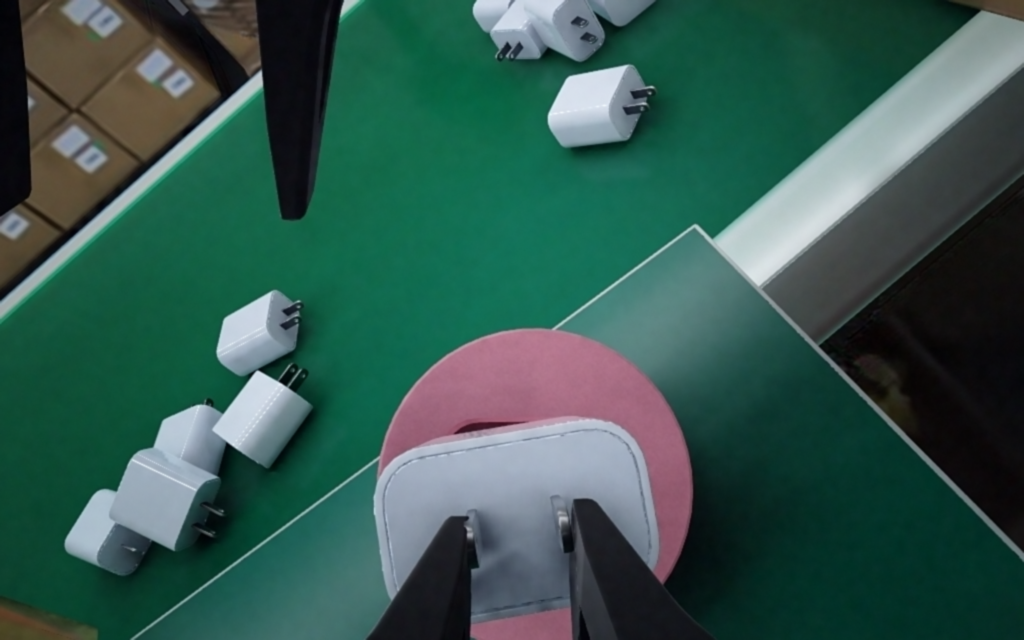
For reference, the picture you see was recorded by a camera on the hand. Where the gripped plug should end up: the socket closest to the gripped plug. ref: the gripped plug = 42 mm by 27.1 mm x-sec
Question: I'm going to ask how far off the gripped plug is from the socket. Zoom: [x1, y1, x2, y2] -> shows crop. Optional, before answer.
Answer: [270, 160, 750, 640]
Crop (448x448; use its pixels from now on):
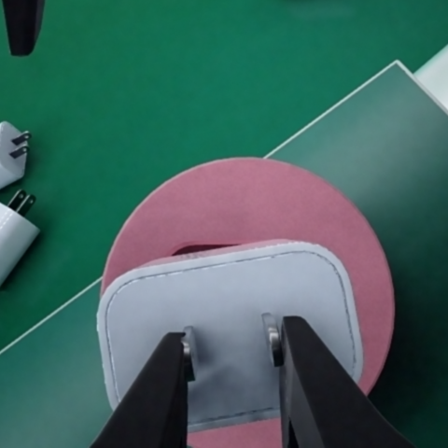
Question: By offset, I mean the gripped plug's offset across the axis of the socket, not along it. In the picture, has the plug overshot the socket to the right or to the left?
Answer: It has overshot to the left.
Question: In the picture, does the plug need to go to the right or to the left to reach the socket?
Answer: It needs to go to the right.
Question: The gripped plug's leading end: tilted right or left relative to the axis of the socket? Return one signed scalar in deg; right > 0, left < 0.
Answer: 0
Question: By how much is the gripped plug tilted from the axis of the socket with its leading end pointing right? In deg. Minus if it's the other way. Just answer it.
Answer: 0
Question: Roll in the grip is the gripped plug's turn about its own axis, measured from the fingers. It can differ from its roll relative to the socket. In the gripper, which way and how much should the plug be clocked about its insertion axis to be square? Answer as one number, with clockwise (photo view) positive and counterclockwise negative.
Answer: 9°
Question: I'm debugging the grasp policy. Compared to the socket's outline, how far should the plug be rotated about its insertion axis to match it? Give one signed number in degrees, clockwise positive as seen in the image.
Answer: 9°
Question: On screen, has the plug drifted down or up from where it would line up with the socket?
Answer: Down
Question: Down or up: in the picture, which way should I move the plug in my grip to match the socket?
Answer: up
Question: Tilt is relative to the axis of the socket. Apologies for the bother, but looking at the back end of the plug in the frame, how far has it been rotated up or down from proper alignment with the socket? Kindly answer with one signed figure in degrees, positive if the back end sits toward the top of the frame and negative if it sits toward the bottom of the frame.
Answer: -5°
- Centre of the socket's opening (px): [247, 302]
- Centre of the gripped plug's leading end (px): [227, 310]
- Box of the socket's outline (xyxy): [156, 238, 340, 367]
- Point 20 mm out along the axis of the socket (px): [250, 303]
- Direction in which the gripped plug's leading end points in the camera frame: [-0.01, 0.11, 0.99]
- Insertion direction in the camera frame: [0.00, 0.19, 0.98]
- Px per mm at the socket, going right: 3.8
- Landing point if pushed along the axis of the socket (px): [226, 307]
